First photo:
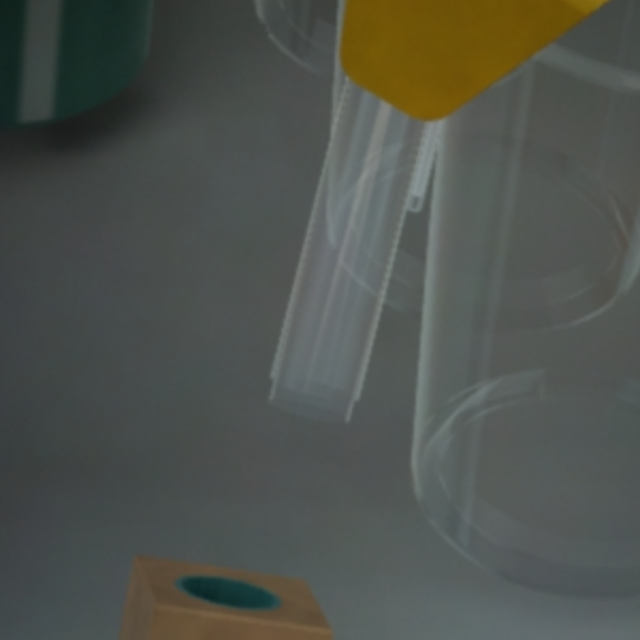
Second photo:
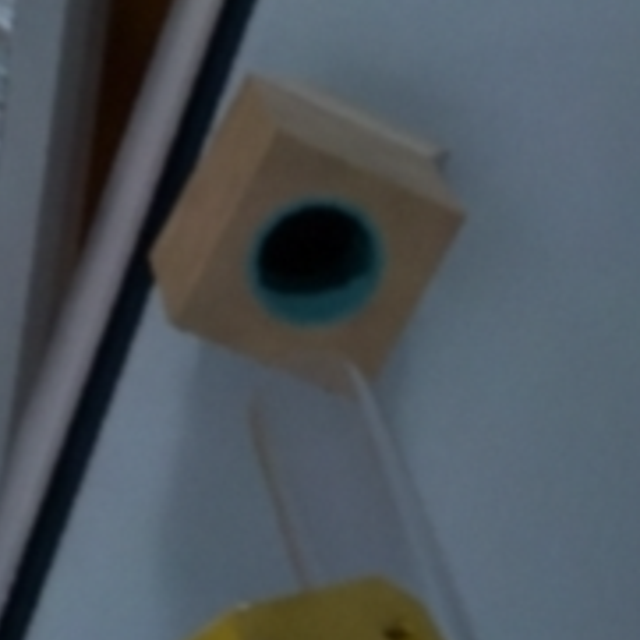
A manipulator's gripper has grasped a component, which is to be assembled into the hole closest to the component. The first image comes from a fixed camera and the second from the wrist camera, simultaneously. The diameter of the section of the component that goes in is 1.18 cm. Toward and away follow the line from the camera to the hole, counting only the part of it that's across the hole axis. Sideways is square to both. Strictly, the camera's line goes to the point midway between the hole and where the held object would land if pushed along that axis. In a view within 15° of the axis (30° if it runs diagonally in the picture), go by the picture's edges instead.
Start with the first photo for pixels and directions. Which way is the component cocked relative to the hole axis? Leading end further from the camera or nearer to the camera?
Nearer
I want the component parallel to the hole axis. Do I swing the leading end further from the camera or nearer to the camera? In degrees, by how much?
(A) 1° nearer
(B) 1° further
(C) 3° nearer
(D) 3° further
D
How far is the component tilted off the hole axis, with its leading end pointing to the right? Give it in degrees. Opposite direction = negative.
-3
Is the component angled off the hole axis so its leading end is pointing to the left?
Yes
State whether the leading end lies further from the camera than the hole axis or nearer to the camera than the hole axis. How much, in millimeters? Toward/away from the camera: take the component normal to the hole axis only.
Nearer, 2.5 mm
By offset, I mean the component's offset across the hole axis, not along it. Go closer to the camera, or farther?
Farther.
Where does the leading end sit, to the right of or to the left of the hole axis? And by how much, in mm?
Right, 5.6 mm
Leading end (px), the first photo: [308, 411]
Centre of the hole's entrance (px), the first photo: [228, 592]
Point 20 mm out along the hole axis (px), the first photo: [257, 447]
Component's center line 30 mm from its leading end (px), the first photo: [364, 188]
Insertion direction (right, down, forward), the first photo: [-0.20, 0.96, 0.18]
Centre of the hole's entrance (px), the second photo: [316, 262]
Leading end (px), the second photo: [307, 400]
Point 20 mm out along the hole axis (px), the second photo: [352, 339]
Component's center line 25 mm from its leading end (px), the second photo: [363, 550]
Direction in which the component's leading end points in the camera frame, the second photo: [-0.23, -0.40, 0.89]
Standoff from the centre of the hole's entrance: 26.6 mm
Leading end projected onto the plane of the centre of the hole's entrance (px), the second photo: [264, 291]
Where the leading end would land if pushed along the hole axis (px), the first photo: [269, 605]
